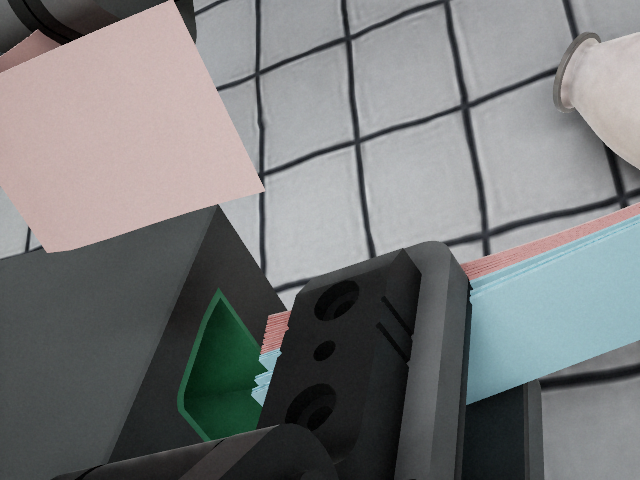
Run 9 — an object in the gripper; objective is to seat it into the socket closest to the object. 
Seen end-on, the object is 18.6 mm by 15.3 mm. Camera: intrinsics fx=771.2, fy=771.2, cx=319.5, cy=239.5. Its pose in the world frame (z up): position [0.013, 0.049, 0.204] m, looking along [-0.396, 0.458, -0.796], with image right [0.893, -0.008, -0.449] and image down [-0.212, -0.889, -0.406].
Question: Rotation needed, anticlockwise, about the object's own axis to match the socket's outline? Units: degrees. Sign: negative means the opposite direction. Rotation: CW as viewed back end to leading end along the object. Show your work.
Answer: Across its leading end, its midline runs from (256, 352) to (318, 419)
Matched to the socket, that would run from (256, 352) to (318, 419)
So it's rolled about 0°
Answer: 0
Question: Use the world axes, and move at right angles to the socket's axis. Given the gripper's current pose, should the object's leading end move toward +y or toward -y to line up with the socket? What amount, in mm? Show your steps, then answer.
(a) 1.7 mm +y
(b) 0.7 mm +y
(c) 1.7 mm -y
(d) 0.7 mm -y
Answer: Move toward the bottom of the picture ≈ -0.2 mm, along [0.00, -0.95, -0.32]
Move further from the camera ≈ -2.7 mm, along [0.00, 0.32, -0.95]
y: -0.2 × -0.95 + -2.7 × 0.32 = -0.7 mm
Answer: d
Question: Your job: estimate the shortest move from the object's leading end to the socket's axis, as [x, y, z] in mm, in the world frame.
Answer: [0.0, -0.6, 2.6]
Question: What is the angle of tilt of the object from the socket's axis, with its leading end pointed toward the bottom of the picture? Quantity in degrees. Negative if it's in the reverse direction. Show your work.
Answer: Leading end at (289, 387)
50 mm back along its center line: (600, 283)
If it were straight, that would be at (618, 336)
The difference has a component of 54.1 px toward the top of the picture
At about 7.62 px/mm, that's 54.1 / 7.62 = 7.1 mm
Its back end leans asin(7.1 / 50) = 8° that way, so its leading end points toward the bottom of the picture
Answer: 8
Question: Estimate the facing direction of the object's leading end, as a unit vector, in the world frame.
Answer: [-0.99, -0.12, -0.09]
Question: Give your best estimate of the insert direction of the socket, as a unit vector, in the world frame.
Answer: [-1.00, 0.00, 0.00]
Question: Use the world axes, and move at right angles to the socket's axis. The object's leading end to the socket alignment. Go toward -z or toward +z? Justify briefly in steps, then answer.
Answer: Move toward the bottom of the picture ≈ -0.2 mm, along [0.00, -0.95, -0.32]
Move further from the camera ≈ -2.7 mm, along [0.00, 0.32, -0.95]
z: -0.2 × -0.32 + -2.7 × -0.95 = 2.6 mm
Answer: +z
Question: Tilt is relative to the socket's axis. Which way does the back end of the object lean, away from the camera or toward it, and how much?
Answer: Toward the camera, 3 degrees.
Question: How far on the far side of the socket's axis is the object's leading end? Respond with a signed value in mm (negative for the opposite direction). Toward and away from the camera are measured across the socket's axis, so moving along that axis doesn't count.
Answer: 2.7
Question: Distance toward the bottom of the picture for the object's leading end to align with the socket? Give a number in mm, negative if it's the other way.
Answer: -0.2
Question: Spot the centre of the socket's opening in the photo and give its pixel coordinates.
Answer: (237, 393)
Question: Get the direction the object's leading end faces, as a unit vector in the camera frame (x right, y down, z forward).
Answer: [-0.84, 0.35, 0.41]
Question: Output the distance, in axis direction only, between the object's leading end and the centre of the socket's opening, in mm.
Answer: 7.9
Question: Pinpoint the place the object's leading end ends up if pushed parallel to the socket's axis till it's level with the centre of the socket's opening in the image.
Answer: (246, 393)
